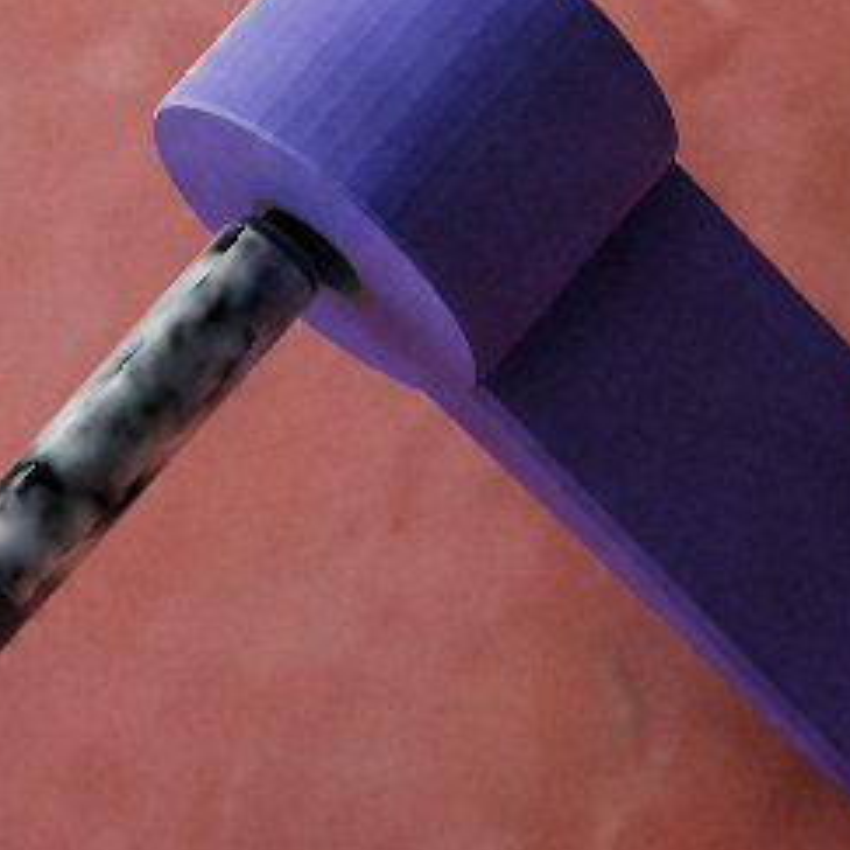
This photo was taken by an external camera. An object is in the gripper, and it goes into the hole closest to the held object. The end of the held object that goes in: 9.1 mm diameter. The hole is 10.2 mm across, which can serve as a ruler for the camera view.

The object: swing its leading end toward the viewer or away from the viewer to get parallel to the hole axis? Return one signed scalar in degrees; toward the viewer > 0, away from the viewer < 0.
1
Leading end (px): x=282, y=248
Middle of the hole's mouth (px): x=312, y=252
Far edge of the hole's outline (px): x=300, y=266
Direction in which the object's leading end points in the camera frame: [0.64, -0.71, 0.29]
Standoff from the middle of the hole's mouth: 1.2 mm
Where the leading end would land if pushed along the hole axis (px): x=291, y=237
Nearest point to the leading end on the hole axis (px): x=303, y=263
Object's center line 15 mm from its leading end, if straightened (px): x=163, y=382
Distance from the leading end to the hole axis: 2.2 mm
